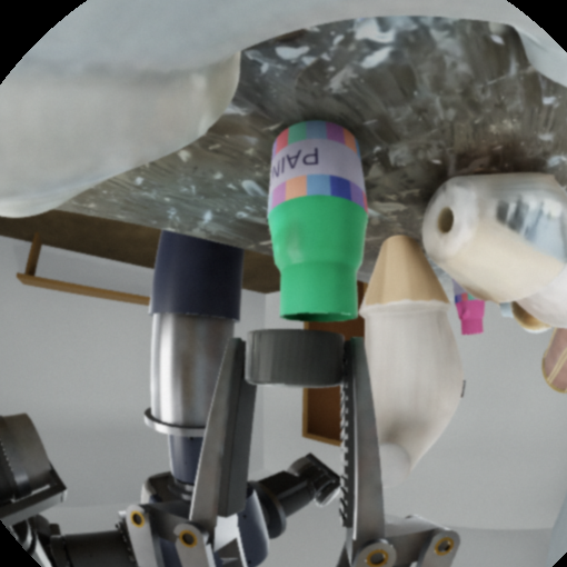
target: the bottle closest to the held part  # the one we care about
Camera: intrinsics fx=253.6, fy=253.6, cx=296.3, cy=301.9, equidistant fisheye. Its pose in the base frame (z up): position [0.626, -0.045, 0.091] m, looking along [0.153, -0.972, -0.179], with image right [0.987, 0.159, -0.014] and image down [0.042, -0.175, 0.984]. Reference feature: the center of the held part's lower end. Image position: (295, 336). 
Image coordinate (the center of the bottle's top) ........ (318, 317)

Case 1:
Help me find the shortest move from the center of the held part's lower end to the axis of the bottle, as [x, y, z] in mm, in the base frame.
[7.8, 3.8, 0.0]

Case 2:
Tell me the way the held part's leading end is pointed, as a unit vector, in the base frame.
[0.03, -0.07, -1.00]

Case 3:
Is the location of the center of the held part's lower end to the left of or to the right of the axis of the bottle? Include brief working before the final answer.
Leading end at (295, 336), bottle at (318, 317)
Gap along the axis ≈ 6.6 mm
Pushed straight on, it lands at (295, 318)
Its miss has a component of 23.2 px to the left
Scale that way ≈ 2.76 px/mm
Offset = 23.2 / 2.76 = 8.4 mm
Answer: left

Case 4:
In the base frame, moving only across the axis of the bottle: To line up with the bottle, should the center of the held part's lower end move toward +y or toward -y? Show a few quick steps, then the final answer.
Move to the right ≈ 8.4 mm, along [0.98, 0.20, 0.00]
Move away from the viewer ≈ -2.2 mm, along [0.20, -0.98, 0.00]
y: 8.4 × 0.2 + -2.2 × -0.98 = 3.8 mm
Answer: +y

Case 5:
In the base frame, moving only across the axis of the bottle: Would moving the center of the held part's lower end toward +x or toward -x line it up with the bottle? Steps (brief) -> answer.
Move to the right ≈ 8.4 mm, along [0.98, 0.20, 0.00]
Move away from the viewer ≈ -2.2 mm, along [0.20, -0.98, 0.00]
x: 8.4 × 0.98 + -2.2 × 0.2 = 7.8 mm
Answer: +x

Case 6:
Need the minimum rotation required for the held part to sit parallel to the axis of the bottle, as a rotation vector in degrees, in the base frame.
[4, 1, 0]

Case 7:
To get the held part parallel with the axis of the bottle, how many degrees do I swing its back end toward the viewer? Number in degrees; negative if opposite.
-4

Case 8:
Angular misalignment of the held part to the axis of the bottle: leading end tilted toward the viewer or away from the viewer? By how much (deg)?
4° away

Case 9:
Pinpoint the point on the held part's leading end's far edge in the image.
(297, 341)

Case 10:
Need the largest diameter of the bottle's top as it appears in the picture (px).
78

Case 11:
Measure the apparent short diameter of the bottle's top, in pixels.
10

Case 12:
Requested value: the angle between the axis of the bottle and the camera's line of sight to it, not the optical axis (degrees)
83

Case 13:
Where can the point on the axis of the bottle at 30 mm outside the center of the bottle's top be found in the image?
(317, 401)

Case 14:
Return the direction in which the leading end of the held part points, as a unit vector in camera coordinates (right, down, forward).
[0.03, -0.97, 0.25]

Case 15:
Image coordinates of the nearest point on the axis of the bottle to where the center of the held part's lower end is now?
(318, 336)
